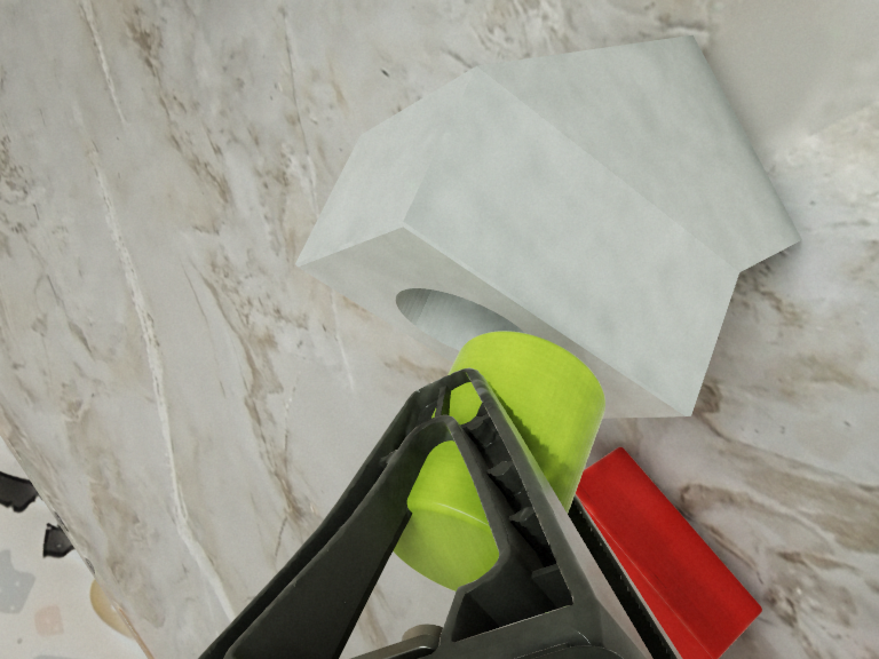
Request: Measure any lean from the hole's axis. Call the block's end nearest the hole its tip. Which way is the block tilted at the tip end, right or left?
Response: Right
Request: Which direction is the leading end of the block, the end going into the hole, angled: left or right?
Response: right
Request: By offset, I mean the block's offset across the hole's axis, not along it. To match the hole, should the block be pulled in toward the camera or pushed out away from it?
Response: Pushed out
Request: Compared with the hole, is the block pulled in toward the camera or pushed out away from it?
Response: Pulled in
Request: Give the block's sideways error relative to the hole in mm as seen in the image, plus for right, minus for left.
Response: +15.8 mm
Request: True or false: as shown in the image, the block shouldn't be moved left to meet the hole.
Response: False
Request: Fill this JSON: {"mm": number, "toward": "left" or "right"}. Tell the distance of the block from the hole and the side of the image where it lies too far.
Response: {"mm": 15.8, "toward": "right"}
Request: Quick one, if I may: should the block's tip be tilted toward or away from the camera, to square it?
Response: Toward
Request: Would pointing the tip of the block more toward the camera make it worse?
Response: No
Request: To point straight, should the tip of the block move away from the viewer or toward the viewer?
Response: toward
